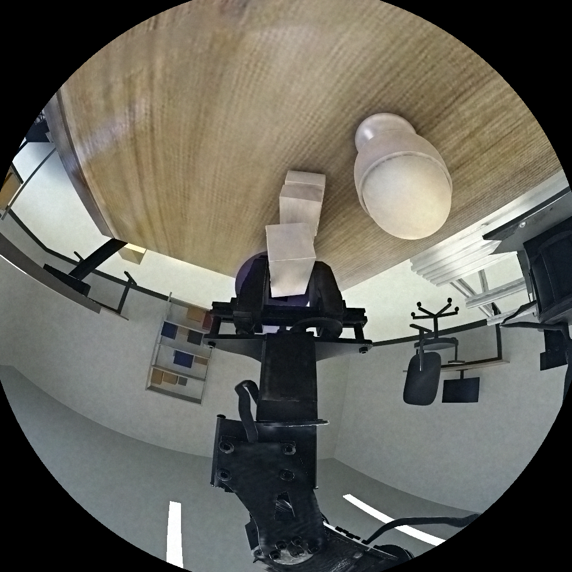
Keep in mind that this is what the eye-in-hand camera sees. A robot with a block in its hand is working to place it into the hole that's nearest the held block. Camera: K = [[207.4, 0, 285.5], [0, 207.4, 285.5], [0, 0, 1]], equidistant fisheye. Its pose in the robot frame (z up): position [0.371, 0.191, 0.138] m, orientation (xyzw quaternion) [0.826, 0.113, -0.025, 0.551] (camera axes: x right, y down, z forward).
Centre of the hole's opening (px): (273, 283)
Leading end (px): (286, 280)
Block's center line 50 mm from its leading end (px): (289, 250)
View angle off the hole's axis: 24 degrees
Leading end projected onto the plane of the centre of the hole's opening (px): (286, 282)
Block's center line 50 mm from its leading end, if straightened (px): (288, 250)
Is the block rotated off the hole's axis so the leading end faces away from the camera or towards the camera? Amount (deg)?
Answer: 0 degrees
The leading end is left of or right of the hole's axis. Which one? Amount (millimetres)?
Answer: Right, 12 mm
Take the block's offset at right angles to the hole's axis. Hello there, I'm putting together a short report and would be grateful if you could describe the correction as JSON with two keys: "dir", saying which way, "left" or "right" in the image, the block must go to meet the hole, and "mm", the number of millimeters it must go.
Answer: {"dir": "left", "mm": 12}
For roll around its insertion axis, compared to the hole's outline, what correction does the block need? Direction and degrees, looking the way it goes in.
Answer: Clockwise 18°
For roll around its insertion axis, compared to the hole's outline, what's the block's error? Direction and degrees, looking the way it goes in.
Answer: Counterclockwise 18°
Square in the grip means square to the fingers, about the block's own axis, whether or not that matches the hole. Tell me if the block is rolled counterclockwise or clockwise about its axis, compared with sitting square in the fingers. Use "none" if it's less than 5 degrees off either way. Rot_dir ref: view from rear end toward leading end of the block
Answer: Counterclockwise
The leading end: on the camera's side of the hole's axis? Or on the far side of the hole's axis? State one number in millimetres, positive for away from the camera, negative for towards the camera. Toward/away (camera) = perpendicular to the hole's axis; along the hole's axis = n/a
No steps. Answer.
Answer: 1
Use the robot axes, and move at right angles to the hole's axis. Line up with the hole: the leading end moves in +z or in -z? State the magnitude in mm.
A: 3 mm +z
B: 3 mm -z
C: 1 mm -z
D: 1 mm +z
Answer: A
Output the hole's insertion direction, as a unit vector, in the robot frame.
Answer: [0.13, -0.99, 0.00]
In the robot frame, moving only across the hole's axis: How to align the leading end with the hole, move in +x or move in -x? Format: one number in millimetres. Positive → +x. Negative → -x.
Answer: -11
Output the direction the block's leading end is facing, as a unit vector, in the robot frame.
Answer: [0.13, -0.99, 0.01]
